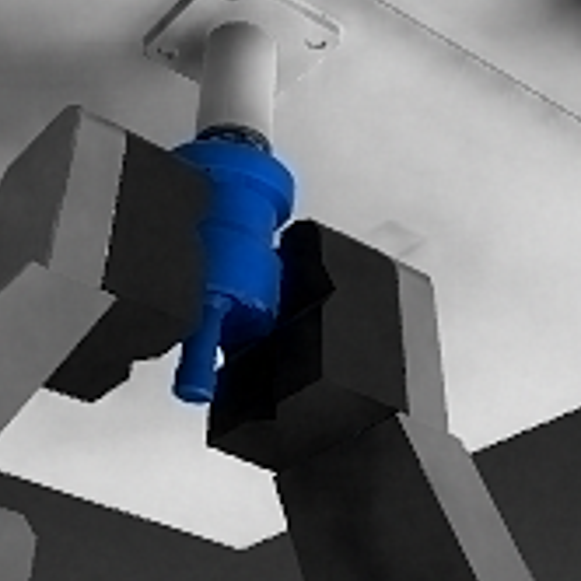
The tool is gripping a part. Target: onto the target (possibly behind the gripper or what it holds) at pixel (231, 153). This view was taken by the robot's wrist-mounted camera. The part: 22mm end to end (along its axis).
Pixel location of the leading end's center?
(225, 176)
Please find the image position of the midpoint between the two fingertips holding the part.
(219, 207)
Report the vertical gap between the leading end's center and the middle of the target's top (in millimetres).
3.1 mm
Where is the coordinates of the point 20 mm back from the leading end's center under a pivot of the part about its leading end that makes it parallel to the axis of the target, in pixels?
(207, 366)
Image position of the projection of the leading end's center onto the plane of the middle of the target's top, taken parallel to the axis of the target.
(227, 152)
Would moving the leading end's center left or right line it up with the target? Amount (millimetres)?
Right, 0.4 mm
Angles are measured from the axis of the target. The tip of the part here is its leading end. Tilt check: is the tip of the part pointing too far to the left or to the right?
right
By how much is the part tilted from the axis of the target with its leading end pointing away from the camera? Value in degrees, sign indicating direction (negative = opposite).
-5
